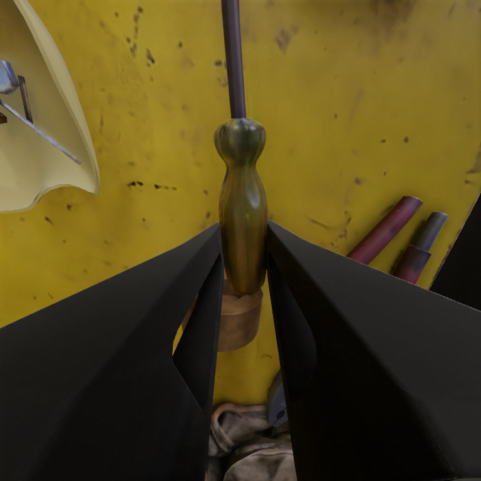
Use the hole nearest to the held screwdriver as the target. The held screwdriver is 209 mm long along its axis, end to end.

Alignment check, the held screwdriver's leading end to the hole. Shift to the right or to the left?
left
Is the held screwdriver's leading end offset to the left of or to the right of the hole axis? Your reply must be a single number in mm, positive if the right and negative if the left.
12
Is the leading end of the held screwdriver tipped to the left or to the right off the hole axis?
right
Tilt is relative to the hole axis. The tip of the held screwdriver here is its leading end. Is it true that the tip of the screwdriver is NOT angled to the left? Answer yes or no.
yes
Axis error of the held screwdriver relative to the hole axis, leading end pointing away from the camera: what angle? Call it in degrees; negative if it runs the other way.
10
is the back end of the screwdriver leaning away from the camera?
no
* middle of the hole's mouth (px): [223, 288]
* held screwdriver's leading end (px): [247, 288]
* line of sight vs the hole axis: 60 degrees
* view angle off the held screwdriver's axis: 50 degrees
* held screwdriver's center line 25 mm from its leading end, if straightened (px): [252, 240]
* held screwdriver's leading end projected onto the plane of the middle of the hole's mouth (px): [246, 292]
